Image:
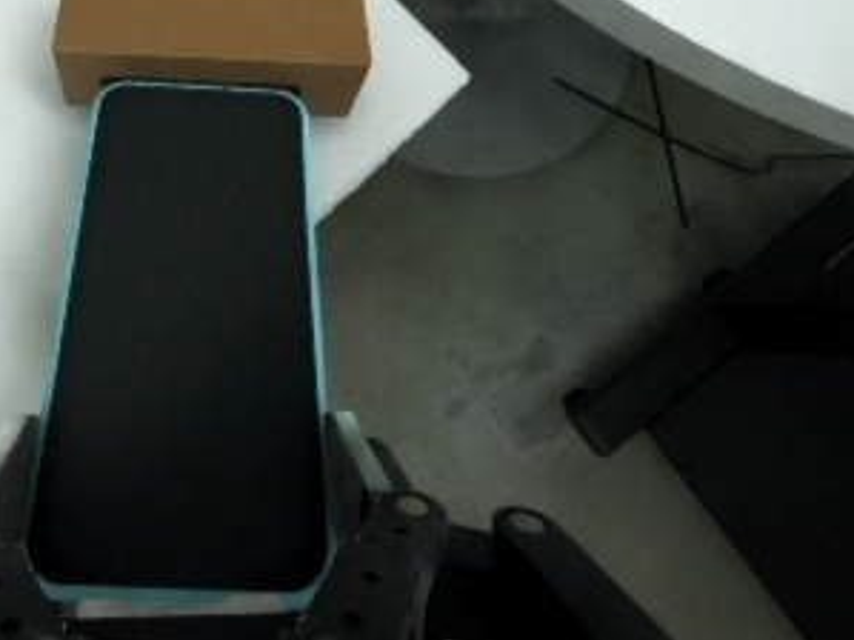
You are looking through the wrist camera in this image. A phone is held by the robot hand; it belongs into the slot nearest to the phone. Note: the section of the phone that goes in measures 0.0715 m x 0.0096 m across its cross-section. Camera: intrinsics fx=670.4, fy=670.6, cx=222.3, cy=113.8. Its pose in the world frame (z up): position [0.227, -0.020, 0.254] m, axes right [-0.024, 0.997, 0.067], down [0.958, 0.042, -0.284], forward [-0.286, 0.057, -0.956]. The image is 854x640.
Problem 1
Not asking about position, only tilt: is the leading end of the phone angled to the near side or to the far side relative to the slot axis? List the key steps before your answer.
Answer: If it were straight, the phone would be seen about 57° from end-on
It's seen about 52° from end-on
Its rear end leans 57 - 52 = 5° to the near side, so its leading end points to the far side
=> Far side

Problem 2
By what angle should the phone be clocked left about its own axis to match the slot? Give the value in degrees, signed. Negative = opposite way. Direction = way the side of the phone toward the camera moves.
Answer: -1

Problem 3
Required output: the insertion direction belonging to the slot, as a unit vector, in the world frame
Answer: [-0.97, 0.00, -0.25]

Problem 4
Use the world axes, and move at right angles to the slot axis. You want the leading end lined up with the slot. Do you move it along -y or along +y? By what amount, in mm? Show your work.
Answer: Move right ≈ -0.2 mm, along [-0.01, 1.00, 0.03]
Move to the far side ≈ 10.7 mm, along [0.24, 0.03, -0.97]
y: -0.2 × 1.0 + 10.7 × 0.03 = 0.1 mm
=> 0.1 mm +y

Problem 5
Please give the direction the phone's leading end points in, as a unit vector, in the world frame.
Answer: [-0.94, 0.02, -0.33]

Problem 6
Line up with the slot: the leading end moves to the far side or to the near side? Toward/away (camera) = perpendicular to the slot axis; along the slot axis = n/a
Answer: Far side

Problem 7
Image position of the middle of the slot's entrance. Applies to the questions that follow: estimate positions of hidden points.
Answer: [201, 89]

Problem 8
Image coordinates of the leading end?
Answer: [201, 90]

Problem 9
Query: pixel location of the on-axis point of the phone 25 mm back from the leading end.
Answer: [198, 151]

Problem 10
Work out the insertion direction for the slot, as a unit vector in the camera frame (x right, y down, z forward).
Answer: [0.01, -0.86, 0.51]

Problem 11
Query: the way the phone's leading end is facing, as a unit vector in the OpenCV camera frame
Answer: [0.02, -0.81, 0.59]

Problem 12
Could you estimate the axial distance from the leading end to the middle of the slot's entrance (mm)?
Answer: 7.4

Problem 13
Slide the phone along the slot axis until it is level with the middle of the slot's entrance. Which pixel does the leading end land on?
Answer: [202, 72]
